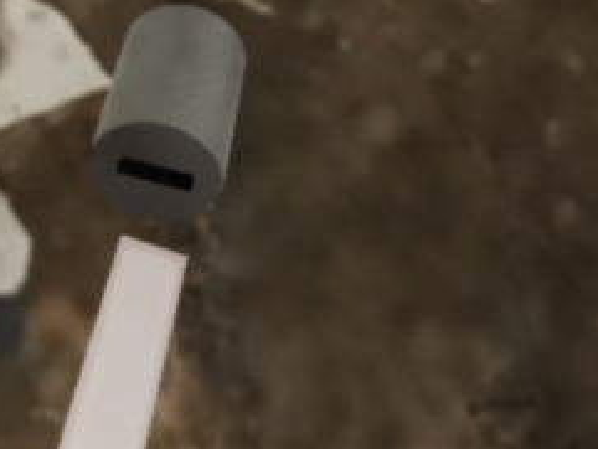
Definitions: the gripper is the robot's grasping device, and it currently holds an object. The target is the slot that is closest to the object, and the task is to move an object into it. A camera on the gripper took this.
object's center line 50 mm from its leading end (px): x=110, y=414
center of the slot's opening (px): x=154, y=173
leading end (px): x=153, y=249
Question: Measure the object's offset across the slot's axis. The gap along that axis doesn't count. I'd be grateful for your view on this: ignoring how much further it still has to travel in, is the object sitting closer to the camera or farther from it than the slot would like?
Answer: farther
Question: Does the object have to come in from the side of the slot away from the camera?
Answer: Yes
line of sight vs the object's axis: 43 degrees
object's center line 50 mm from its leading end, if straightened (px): x=112, y=426
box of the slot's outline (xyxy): [115, 155, 195, 191]
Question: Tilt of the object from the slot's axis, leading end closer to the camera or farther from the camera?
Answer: farther
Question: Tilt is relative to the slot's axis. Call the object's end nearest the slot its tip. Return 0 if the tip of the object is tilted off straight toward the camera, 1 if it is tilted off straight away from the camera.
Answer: 1
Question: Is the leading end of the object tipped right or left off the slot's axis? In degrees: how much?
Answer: right, 1 degree
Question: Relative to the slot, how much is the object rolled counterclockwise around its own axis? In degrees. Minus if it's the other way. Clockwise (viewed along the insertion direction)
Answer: -4
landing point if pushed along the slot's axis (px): x=164, y=199
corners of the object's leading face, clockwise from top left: x=121, y=234, x=187, y=256, x=184, y=264, x=119, y=242
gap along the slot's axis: 17.1 mm
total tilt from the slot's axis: 4 degrees
